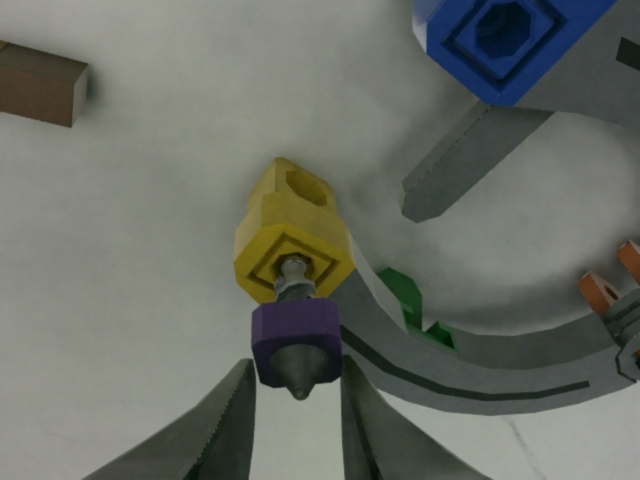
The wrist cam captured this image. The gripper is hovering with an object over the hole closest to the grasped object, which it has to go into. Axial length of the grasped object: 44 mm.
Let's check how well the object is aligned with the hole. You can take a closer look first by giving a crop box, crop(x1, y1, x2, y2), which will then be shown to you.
crop(220, 190, 370, 340)
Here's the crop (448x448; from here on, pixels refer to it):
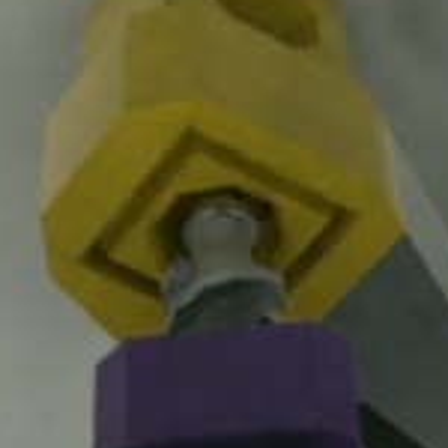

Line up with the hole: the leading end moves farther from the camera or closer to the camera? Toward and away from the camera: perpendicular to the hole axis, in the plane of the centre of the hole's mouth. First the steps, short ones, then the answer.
Leading end at (219, 213), hole at (219, 239)
Gap along the axis ≈ 1.2 mm
Pushed straight in, it lands at (219, 205)
Its miss has a component of 34.3 px closer to the camera
Scale that way ≈ 7.81 px/mm
Offset = 34.3 / 7.81 = 4.4 mm
Answer: farther

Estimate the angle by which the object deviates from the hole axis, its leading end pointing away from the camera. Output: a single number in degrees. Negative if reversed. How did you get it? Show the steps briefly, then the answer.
If it were straight, the object would be seen about 41° from end-on
It's seen about 45° from end-on
Its rear end leans 45 - 41 = 4° farther from the camera, so its leading end points closer to the camera
Answer: -4

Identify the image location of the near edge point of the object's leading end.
(219, 190)

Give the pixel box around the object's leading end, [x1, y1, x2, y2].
[187, 190, 252, 236]

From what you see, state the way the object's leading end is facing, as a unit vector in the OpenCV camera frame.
[-0.07, -0.68, 0.73]

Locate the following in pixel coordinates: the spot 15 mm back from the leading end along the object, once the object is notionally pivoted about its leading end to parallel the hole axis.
(223, 324)

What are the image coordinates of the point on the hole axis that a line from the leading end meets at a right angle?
(220, 248)
